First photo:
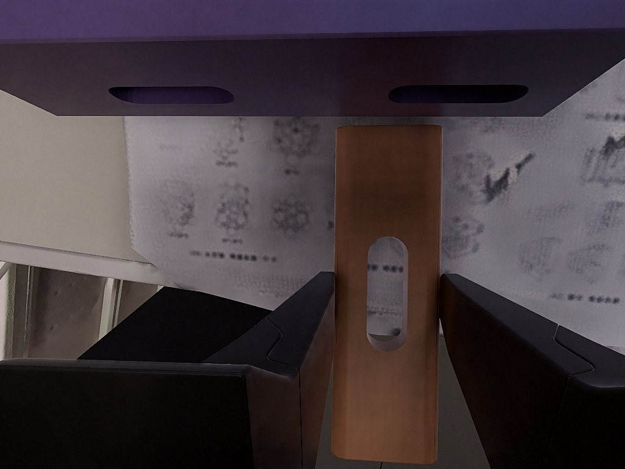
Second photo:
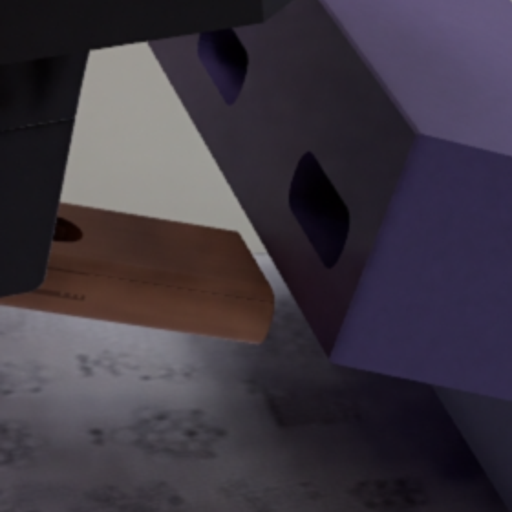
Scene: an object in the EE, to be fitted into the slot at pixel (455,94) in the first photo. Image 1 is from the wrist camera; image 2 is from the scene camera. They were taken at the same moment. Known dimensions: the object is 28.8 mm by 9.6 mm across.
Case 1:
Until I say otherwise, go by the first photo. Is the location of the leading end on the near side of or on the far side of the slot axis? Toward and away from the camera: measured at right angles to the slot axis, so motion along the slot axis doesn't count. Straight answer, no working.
Far side
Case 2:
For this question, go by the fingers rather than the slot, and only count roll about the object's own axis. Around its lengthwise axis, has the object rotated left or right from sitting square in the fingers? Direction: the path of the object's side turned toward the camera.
Left
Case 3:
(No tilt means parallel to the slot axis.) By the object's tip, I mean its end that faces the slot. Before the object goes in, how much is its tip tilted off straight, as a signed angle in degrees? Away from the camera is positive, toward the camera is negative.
-3°
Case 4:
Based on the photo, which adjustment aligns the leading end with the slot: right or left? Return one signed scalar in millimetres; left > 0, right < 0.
-15.8
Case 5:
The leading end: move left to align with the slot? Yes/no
No
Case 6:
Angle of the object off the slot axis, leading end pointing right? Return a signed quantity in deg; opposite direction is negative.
0
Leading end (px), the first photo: [388, 129]
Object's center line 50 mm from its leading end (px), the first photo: [385, 311]
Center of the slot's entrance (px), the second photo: [318, 208]
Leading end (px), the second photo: [247, 286]
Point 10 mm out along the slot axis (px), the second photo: [259, 195]
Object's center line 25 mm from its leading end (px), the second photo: [99, 263]
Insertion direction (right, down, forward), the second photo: [0.87, 0.21, 0.44]
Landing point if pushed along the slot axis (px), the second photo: [255, 288]
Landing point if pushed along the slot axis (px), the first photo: [388, 124]
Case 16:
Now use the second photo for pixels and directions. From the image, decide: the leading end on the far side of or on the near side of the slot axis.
Far side
